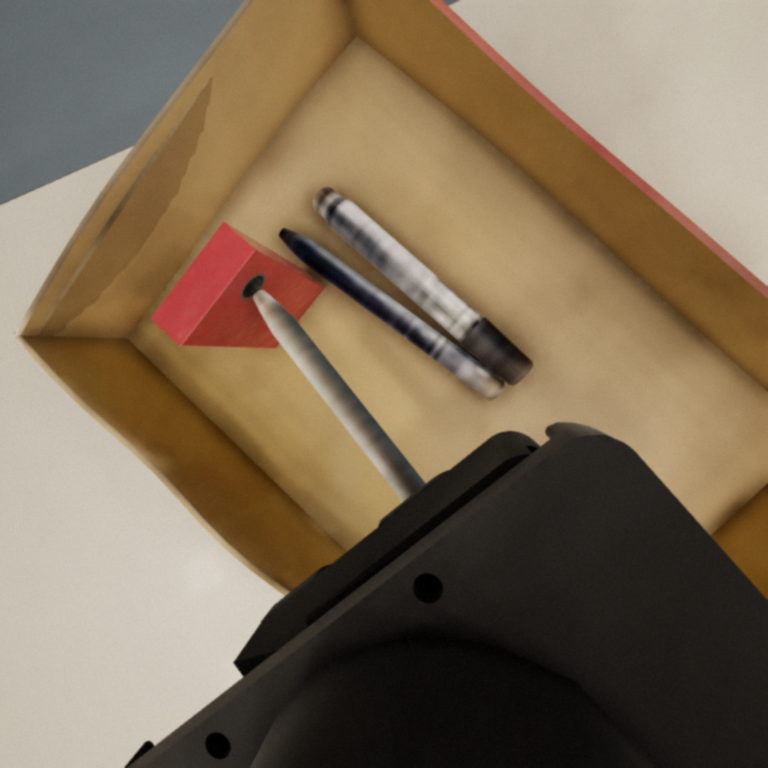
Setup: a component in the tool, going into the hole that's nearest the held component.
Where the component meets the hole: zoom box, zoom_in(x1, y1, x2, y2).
zoom_in(220, 270, 320, 370)
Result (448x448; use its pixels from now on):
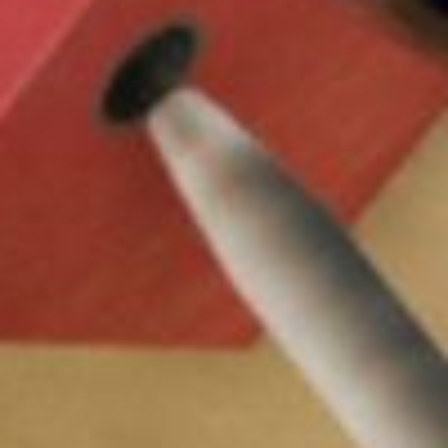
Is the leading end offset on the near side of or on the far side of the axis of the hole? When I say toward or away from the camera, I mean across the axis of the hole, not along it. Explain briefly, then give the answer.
Leading end at (174, 111), hole at (149, 74)
Gap along the axis ≈ 2.5 mm
Pushed straight in, it lands at (154, 93)
Its miss has a component of 16.6 px to the far side
Scale that way ≈ 4.73 px/mm
Offset = 16.6 / 4.73 = 3.5 mm
Answer: far side
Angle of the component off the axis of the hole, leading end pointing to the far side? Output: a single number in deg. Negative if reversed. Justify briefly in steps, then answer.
If it were straight, the component would be seen about 67° from end-on
It's seen about 60° from end-on
Its tail end leans 67 - 60 = 7° to the near side, so its leading end points to the far side
Answer: +7
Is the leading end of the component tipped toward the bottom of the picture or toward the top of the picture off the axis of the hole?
up
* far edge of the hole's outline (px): (169, 92)
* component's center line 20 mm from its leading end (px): (301, 272)
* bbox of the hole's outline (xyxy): [102, 25, 194, 122]
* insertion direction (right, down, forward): [-0.74, -0.67, 0.05]
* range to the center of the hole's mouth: 18.4 cm
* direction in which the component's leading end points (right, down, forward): [-0.62, -0.76, 0.18]
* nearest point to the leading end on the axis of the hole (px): (170, 93)
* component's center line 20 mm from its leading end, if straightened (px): (334, 254)
